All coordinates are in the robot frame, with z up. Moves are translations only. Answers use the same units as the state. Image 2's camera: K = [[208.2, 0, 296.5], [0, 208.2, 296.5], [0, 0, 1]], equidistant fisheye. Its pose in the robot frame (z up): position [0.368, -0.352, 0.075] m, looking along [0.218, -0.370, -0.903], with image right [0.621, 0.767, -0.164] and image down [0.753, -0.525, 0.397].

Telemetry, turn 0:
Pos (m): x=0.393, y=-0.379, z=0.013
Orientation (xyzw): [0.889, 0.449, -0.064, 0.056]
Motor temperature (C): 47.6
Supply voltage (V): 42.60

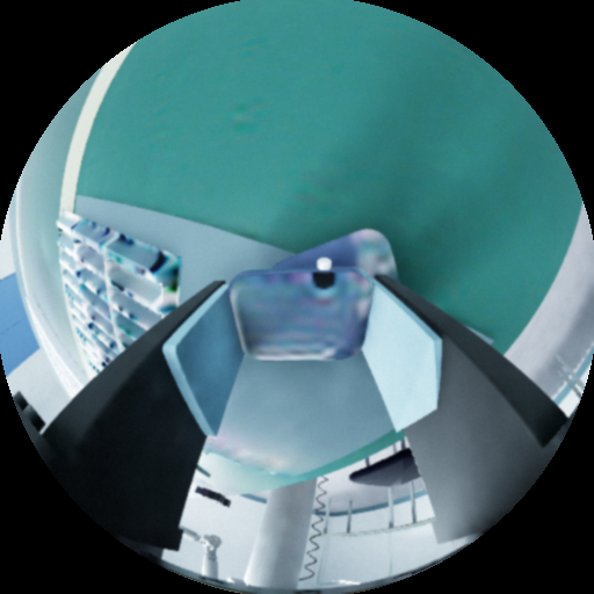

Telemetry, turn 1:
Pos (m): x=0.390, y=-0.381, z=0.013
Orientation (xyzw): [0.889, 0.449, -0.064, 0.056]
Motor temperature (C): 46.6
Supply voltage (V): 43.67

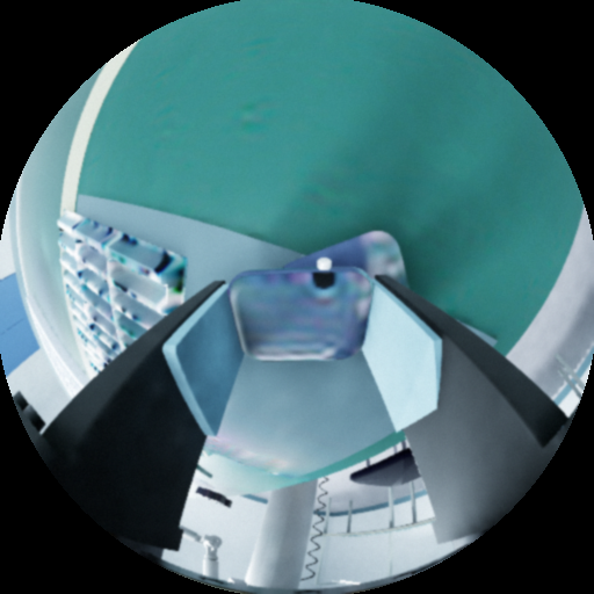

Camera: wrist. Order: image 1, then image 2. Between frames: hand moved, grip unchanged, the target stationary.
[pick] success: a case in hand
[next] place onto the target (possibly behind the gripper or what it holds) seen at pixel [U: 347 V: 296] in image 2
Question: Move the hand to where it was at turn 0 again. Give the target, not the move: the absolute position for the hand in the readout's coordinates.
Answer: x=0.393, y=-0.379, z=0.013
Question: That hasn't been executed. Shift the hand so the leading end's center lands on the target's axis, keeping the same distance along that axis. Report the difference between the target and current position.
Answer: x=0.008, y=0.014, z=0.000
